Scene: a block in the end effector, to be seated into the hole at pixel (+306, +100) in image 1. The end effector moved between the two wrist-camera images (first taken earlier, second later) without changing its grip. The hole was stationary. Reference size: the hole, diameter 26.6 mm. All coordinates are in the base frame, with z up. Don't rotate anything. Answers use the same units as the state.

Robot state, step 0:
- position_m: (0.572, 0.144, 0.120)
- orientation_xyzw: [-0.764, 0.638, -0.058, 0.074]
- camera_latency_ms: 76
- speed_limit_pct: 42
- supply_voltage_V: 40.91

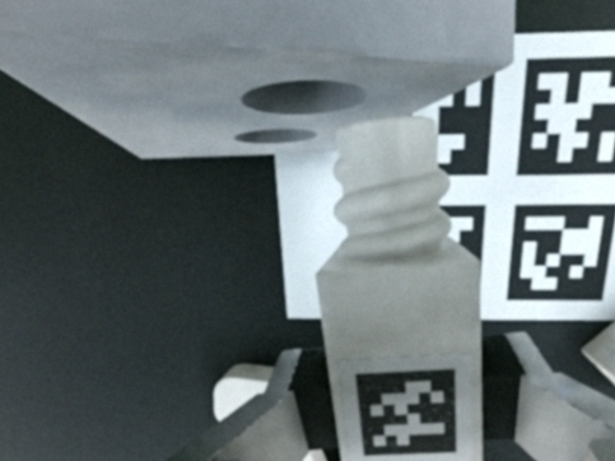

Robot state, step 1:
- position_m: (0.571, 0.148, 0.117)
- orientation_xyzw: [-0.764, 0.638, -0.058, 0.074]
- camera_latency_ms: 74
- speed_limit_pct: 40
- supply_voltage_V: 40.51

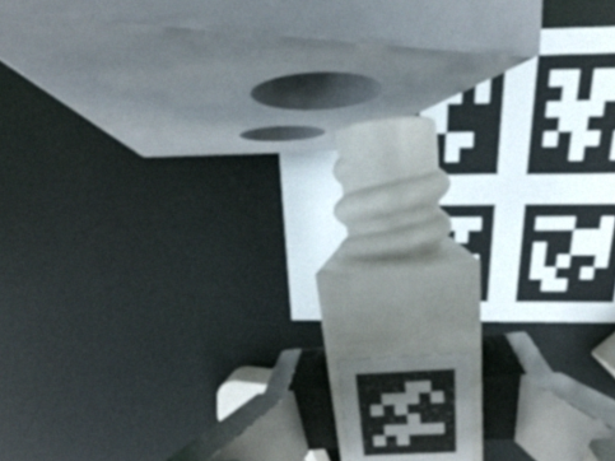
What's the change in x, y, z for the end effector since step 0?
(-0.001, 0.004, -0.003)
